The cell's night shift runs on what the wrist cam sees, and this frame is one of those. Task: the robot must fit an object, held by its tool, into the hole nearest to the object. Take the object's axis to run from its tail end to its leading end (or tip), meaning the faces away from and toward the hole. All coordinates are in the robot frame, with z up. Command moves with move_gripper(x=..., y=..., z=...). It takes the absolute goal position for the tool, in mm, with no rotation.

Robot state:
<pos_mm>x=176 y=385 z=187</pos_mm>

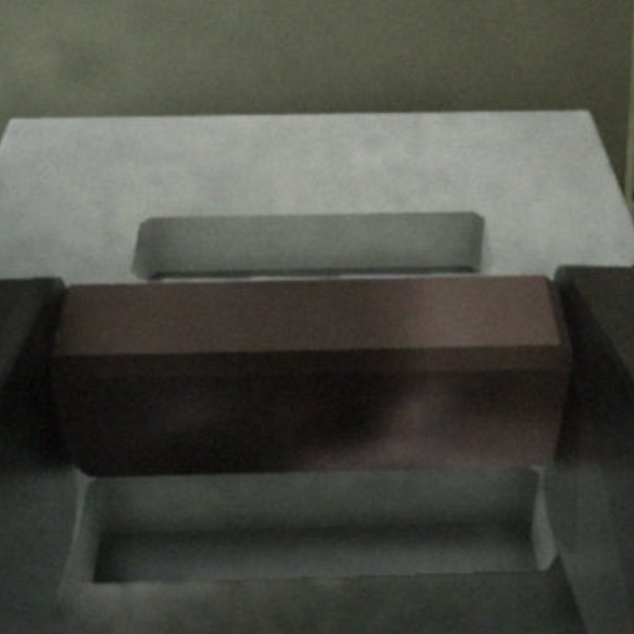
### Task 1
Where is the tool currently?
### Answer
x=176 y=385 z=187
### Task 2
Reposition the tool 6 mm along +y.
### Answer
move_gripper(x=176, y=391, z=187)
